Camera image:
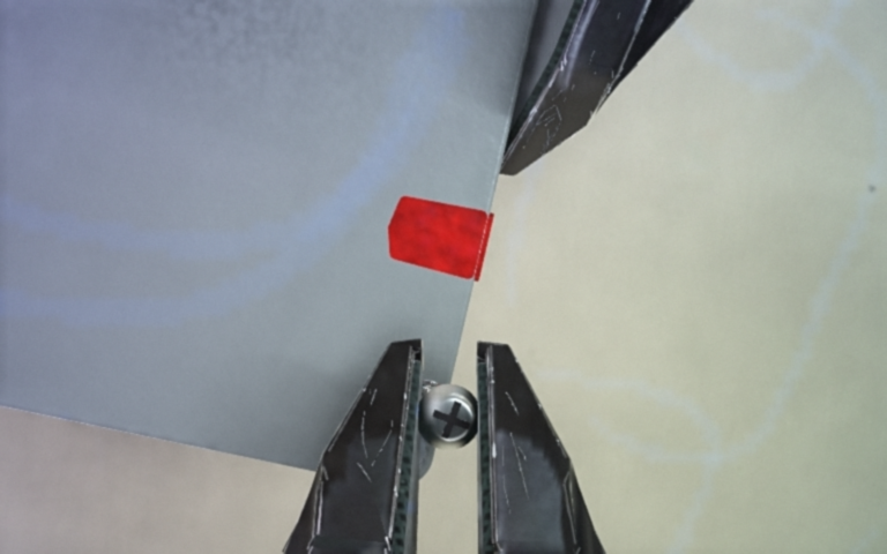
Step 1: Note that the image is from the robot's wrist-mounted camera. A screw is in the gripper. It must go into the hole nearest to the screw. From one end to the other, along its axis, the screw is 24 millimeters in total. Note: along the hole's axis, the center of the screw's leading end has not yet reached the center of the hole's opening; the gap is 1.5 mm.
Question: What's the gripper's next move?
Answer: Move the screw 3.9 mm left and 7.4 mm down in the image. Then push it straight in.
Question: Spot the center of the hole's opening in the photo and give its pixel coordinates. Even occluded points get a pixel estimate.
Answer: (395, 449)
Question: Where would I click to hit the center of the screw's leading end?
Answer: (425, 394)
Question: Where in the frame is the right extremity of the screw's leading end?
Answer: (441, 394)
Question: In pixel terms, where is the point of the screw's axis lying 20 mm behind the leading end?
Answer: (446, 414)
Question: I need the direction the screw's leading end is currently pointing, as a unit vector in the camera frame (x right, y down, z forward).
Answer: [-0.13, 0.01, 0.99]
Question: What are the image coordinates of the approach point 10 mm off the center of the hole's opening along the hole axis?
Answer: (402, 463)
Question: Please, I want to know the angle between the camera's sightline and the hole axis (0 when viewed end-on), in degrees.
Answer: 11°
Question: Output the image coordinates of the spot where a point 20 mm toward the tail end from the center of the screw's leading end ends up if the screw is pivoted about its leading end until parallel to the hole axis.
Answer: (445, 415)
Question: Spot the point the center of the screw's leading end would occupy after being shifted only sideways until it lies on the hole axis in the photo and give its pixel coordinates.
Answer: (396, 451)
